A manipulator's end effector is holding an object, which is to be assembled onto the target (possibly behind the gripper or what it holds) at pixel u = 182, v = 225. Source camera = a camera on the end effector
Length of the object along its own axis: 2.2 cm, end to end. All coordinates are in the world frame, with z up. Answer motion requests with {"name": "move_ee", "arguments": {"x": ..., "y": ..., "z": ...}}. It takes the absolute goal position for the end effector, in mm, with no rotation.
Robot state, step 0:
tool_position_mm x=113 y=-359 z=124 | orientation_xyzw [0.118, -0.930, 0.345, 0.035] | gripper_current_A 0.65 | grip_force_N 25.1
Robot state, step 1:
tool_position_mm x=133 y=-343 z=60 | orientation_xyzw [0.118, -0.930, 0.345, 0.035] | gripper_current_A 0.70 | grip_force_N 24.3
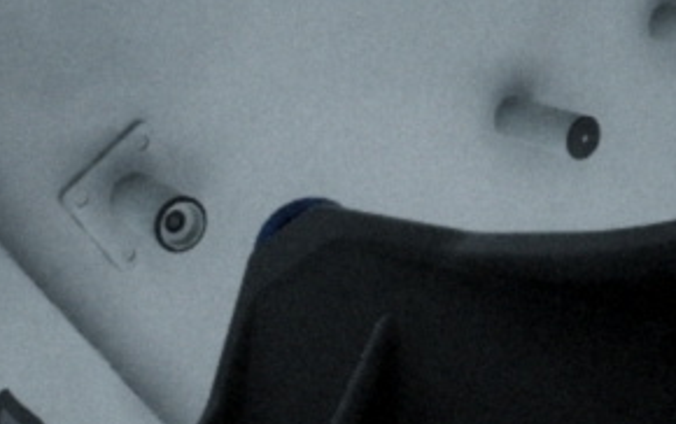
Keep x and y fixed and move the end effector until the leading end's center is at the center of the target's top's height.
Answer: {"name": "move_ee", "arguments": {"x": 133, "y": -343, "z": 31}}

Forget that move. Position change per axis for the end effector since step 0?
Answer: x=20 y=16 z=-64

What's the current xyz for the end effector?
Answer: x=133 y=-343 z=60
